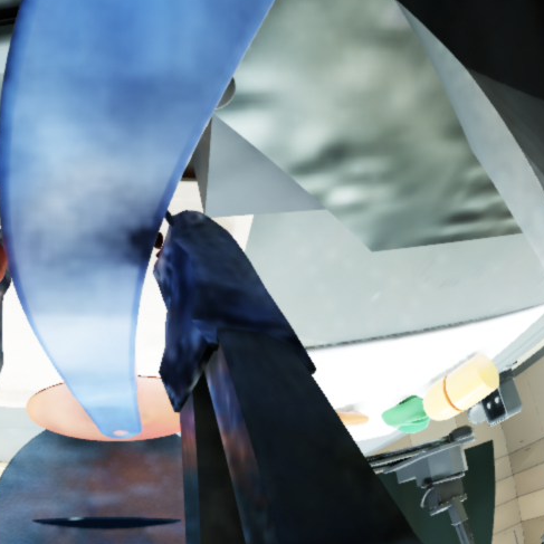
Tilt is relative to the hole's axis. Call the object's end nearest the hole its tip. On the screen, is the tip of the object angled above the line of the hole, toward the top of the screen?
No

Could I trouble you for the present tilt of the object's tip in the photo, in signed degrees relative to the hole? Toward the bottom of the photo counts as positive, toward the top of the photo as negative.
+4°

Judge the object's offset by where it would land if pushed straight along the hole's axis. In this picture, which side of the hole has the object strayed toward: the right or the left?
It has strayed toward the right.

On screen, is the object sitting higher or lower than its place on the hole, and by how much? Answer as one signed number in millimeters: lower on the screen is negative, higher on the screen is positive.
+31.4 mm
